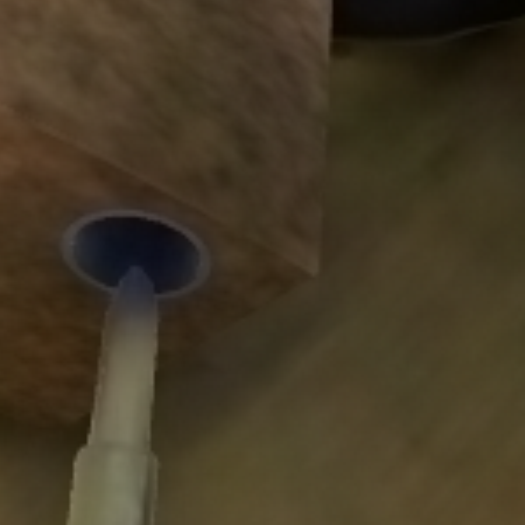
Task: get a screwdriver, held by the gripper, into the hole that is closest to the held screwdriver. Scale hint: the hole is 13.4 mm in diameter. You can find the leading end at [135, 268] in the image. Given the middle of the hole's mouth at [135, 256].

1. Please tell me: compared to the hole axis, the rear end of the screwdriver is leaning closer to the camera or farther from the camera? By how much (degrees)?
0 degrees
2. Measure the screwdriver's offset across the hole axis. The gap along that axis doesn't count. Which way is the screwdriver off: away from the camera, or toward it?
away
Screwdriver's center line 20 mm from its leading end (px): [119, 442]
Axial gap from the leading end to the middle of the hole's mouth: 0 mm
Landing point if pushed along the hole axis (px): [136, 268]
